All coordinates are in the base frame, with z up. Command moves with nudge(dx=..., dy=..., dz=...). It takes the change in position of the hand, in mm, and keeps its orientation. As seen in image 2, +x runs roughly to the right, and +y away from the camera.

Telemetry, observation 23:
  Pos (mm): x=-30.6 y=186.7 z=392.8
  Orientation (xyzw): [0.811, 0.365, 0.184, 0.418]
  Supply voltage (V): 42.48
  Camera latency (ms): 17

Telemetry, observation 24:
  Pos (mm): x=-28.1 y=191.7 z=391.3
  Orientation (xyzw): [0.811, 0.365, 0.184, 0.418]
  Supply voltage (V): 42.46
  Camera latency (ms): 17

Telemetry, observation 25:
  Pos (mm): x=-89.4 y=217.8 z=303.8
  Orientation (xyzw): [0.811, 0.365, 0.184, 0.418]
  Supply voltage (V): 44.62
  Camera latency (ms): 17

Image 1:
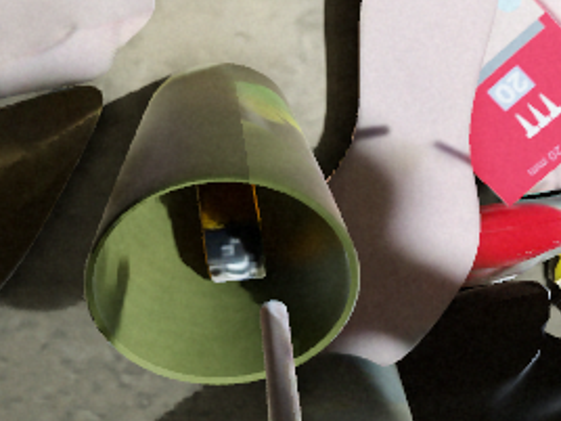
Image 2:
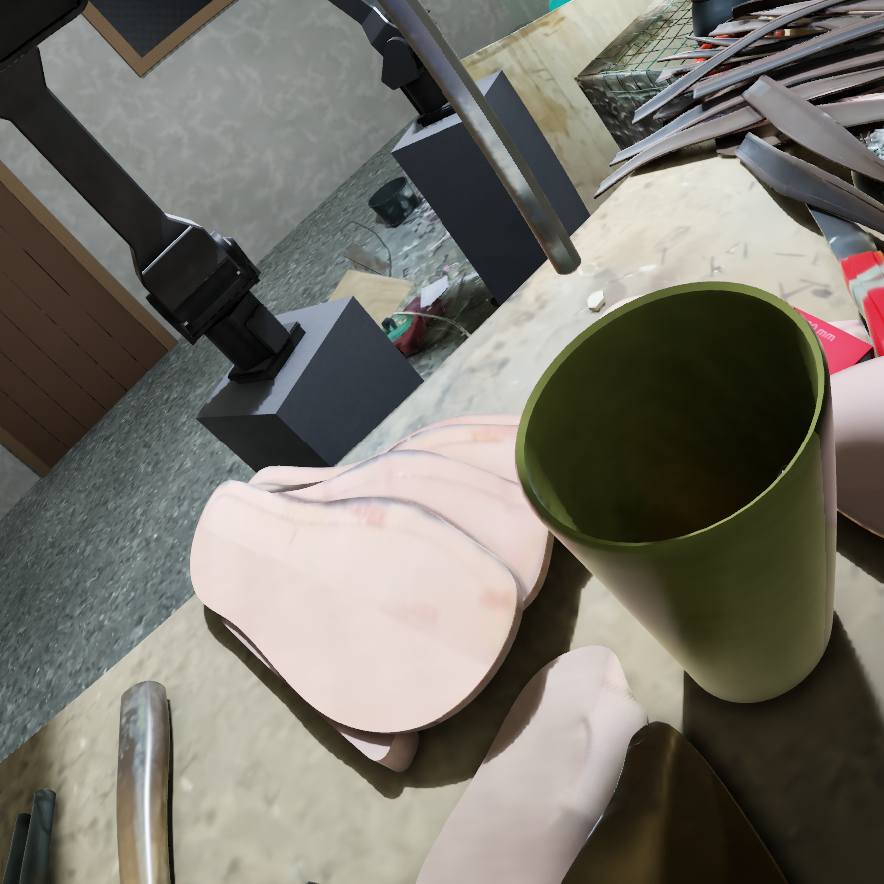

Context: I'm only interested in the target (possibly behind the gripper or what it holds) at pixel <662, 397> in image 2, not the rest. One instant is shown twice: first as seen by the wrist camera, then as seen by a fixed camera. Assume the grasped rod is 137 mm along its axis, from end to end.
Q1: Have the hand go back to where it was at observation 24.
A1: nudge(dx=61.3, dy=-26.1, dz=87.5)

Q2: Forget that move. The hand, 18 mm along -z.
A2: nudge(dx=0.0, dy=0.0, dz=-18.0)
